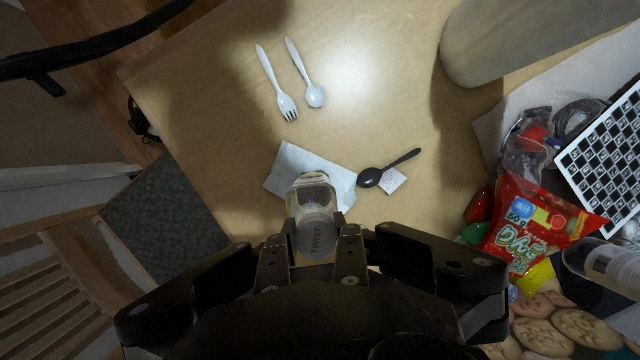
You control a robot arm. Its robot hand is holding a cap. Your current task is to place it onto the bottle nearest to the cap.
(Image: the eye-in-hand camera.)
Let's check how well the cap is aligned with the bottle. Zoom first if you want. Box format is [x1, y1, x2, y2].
[270, 170, 370, 270]
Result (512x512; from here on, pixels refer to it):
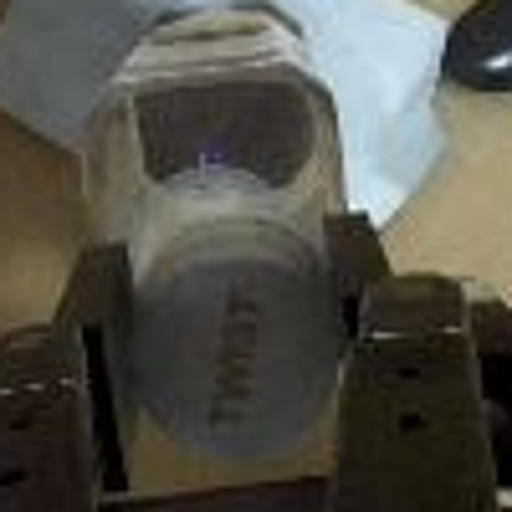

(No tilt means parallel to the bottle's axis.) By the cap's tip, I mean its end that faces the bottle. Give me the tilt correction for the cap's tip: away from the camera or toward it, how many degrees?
Toward the camera, 4°

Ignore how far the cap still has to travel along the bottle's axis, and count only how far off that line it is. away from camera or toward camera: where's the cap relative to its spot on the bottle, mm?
toward camera, 2 mm

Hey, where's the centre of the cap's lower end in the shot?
[237, 313]

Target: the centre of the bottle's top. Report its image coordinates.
[208, 286]

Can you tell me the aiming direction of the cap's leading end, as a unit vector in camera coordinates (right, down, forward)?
[-0.01, -0.07, 1.00]

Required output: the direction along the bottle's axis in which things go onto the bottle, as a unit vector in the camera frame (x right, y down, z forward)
[-0.02, -0.14, 0.99]

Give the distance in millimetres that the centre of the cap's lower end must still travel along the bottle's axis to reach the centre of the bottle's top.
17 mm

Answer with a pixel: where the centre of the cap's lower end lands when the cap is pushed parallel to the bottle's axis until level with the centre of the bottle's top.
[237, 275]
